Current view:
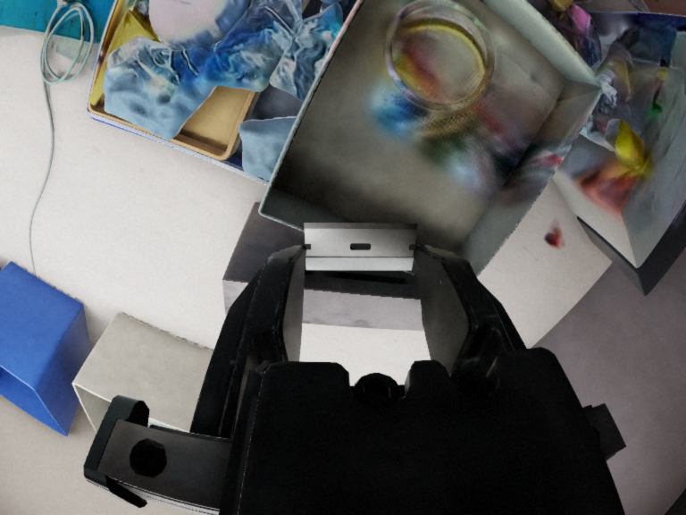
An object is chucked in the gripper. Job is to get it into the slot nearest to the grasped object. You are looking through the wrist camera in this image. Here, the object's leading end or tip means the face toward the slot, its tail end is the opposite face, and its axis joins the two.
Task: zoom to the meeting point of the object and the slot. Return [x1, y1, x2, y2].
[250, 160, 440, 350]
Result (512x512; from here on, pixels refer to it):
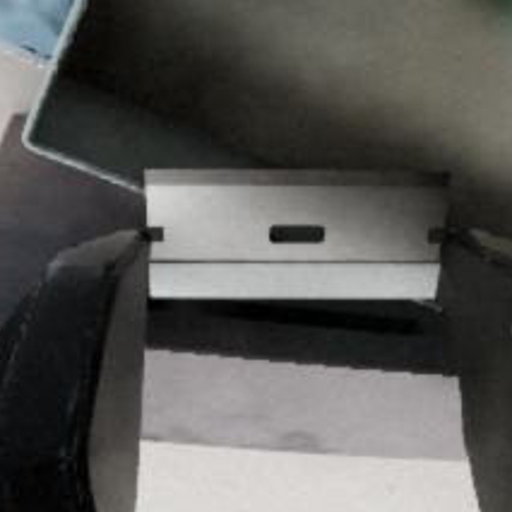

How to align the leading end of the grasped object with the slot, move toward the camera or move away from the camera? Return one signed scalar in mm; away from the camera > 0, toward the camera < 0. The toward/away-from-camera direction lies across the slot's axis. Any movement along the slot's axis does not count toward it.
5.4

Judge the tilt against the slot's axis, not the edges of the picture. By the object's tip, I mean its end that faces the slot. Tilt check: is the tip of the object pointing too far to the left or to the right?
right

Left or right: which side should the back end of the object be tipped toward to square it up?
Right

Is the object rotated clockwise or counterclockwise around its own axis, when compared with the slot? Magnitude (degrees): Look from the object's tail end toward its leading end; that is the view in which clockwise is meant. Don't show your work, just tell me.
Clockwise, 3°

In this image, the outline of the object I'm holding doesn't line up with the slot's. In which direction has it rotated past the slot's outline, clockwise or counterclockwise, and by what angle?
Clockwise, 3°.

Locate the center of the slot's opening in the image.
(287, 315)

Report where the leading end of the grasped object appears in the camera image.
(294, 298)

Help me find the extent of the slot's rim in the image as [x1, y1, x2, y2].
[143, 291, 424, 337]

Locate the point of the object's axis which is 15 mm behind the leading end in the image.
(298, 200)

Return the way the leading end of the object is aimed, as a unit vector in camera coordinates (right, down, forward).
[-0.01, 0.84, 0.55]

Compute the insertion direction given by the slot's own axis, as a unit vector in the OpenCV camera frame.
[-0.18, 0.81, 0.55]

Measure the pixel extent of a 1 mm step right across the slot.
6.8

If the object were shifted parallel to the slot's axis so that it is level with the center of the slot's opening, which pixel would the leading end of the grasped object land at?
(283, 337)

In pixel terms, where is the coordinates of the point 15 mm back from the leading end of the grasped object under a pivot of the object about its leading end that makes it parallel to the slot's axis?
(318, 203)

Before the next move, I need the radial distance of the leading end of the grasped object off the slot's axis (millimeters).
5.4 mm
